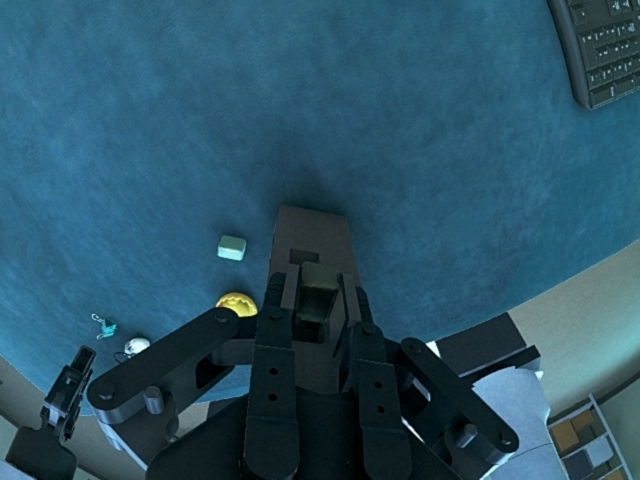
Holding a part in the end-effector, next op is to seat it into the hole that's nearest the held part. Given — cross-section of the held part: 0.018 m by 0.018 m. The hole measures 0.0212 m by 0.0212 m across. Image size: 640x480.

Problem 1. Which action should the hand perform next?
Roll the part 3 deg counterclockwise, as seen from its tail end. Then push it straight in.
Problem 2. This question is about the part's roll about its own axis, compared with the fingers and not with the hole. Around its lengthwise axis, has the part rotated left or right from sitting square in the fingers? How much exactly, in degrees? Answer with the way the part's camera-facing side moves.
right, 1 deg
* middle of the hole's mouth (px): (304, 326)
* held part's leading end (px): (310, 309)
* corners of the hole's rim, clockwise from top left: (285, 310), (323, 315), (325, 344), (284, 339)
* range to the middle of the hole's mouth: 17.4 cm
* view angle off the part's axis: 47 deg
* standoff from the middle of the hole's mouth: 13 mm
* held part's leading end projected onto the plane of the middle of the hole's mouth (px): (305, 326)
